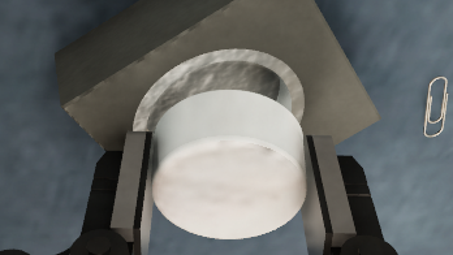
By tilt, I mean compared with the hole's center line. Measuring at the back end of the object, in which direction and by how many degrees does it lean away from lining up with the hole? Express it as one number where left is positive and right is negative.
+15°
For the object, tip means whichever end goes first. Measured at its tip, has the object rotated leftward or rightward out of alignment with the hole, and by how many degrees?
Rightward, 15°
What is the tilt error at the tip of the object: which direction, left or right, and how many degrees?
Right, 15°
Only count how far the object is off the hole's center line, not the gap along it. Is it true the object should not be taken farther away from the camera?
Yes
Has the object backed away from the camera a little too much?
Yes
